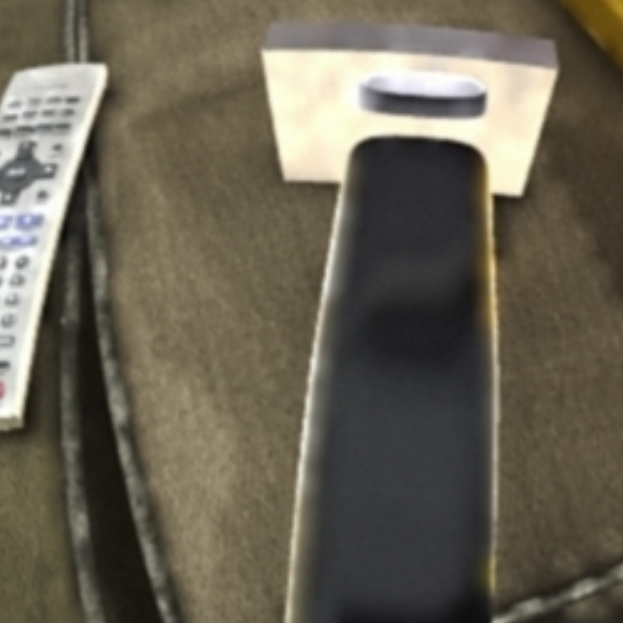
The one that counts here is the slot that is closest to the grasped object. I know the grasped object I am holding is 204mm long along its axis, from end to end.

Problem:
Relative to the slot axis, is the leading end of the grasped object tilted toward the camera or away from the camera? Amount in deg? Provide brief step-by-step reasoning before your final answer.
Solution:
Leading end at (418, 151)
50 mm back along its center line: (409, 292)
If it were straight, that would be at (409, 290)
The difference has a component of 2.5 px away from the camera
At about 1.93 px/mm, that's 2.5 / 1.93 = 1.3 mm
Its back end leans asin(1.3 / 50) = 1° that way, so its leading end points toward the camera
=> 1° toward
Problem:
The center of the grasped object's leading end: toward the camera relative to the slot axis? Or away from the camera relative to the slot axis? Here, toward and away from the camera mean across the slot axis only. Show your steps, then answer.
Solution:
Leading end at (418, 151), slot at (422, 96)
Gap along the axis ≈ 33.7 mm
Pushed straight in, it lands at (423, 80)
Its miss has a component of 15.9 px toward the camera
Scale that way ≈ 2.13 px/mm
Offset = 15.9 / 2.13 = 7.5 mm
=> Toward
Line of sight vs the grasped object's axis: 49°
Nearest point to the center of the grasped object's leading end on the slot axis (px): (417, 167)
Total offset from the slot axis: 7.4 mm
